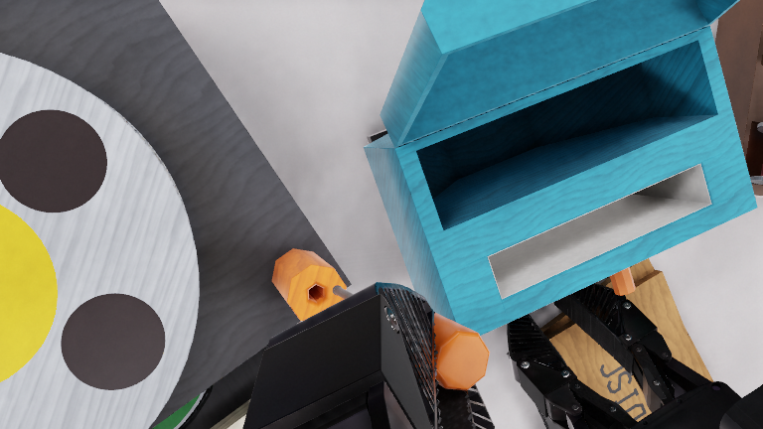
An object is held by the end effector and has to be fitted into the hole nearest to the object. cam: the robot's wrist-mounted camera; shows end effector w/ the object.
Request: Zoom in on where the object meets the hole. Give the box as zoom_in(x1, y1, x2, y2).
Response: zoom_in(280, 230, 380, 330)
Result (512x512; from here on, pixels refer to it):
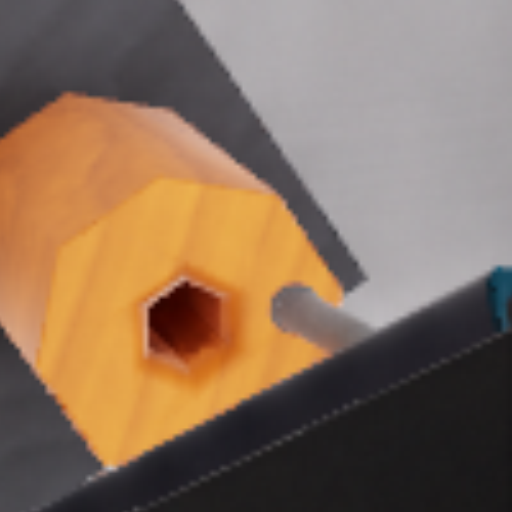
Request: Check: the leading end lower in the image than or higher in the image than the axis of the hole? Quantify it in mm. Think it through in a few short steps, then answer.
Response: Leading end at [287, 304], hole at [191, 329]
Gap along the axis ≈ 23.7 mm
Pushed straight in, it lands at [219, 243]
Its miss has a component of 84.6 px toward the top of the picture
Scale that way ≈ 13.25 px/mm
Offset = 84.6 / 13.25 = 6.4 mm
Answer: higher, 6.4 mm
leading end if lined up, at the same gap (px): [256, 397]
